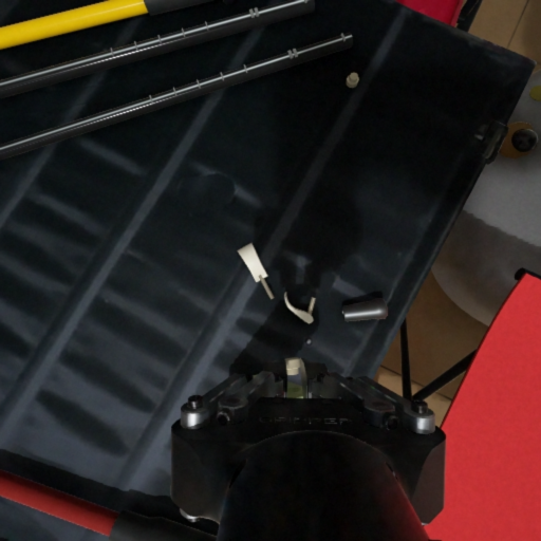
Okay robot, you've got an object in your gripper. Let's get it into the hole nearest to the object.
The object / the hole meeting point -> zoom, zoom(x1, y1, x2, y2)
zoom(240, 310, 350, 420)
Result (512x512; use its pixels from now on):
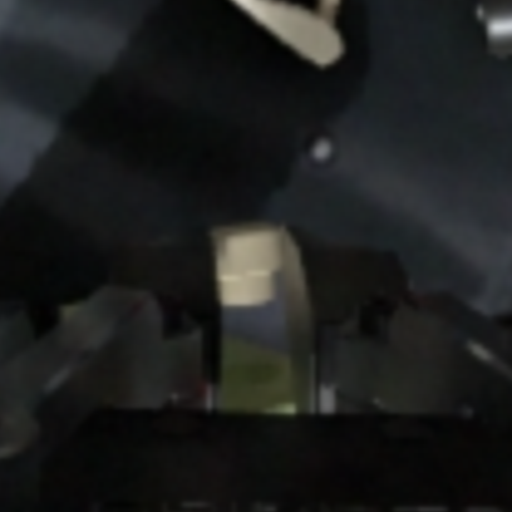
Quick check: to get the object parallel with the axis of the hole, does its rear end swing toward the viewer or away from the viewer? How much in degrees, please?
toward, 1.7°
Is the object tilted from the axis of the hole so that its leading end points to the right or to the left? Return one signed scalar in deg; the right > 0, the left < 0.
-0.5
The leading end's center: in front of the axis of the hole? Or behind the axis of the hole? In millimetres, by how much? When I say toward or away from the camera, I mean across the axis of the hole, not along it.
Unclear from this view: somewhere between 13 mm in front and 0 mm. A closer look or another angle would help.
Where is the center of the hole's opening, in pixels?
(240, 375)
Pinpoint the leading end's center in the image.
(248, 299)
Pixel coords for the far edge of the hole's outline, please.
(239, 364)
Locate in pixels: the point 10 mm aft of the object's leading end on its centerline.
(240, 229)
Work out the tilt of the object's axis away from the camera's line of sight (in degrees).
80.8°
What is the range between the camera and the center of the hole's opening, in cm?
24.4 cm
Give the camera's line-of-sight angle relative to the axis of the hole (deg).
76.7°
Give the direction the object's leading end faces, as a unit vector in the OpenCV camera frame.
[0.11, 0.98, -0.15]
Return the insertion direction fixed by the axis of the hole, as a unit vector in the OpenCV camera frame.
[0.12, 0.99, -0.12]
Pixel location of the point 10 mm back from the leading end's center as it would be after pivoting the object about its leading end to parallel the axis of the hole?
(239, 229)
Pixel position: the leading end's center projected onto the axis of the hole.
(229, 291)
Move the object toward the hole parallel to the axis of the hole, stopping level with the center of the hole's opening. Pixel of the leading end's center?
(259, 387)
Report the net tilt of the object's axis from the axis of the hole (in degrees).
1.7°
